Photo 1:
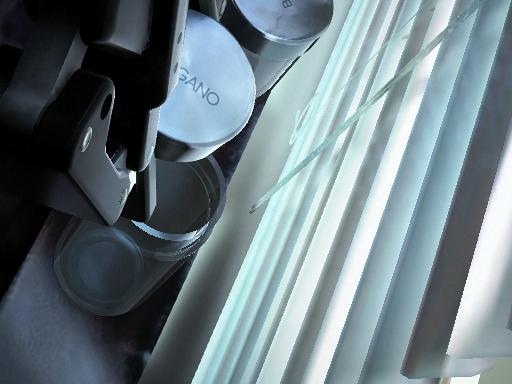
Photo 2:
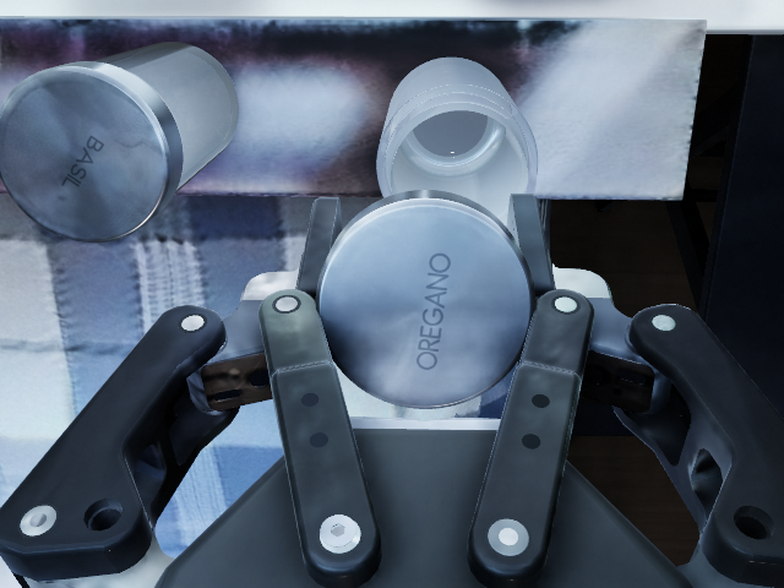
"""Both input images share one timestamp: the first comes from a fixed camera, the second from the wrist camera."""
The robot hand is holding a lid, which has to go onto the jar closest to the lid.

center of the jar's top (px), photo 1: [171, 184]
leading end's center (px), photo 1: [169, 92]
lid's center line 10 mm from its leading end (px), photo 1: [182, 78]
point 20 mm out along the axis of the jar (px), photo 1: [191, 160]
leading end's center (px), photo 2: [424, 291]
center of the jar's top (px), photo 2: [459, 179]
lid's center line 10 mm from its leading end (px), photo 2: [425, 304]
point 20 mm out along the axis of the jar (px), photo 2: [462, 201]
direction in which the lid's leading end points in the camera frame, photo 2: [0.03, -0.28, 0.96]
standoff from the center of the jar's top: 33.9 mm
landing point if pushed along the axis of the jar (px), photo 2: [424, 241]
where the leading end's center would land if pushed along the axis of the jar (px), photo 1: [137, 140]
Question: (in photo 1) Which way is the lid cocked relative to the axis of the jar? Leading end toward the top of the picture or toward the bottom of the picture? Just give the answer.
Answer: up
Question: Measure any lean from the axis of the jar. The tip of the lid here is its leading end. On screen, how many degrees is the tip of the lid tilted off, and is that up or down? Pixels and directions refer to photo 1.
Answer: 2°, up
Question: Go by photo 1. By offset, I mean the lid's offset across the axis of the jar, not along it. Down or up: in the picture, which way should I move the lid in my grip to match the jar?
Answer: down
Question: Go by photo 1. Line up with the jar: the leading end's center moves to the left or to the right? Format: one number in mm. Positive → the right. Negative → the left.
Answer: 12.0
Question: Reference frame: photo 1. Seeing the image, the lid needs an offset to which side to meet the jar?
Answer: The right
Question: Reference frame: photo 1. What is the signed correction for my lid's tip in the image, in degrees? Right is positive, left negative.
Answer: 6°
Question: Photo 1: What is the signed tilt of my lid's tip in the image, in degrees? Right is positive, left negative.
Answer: -6°
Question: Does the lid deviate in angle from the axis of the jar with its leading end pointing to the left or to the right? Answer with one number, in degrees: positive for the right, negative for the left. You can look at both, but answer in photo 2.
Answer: -1
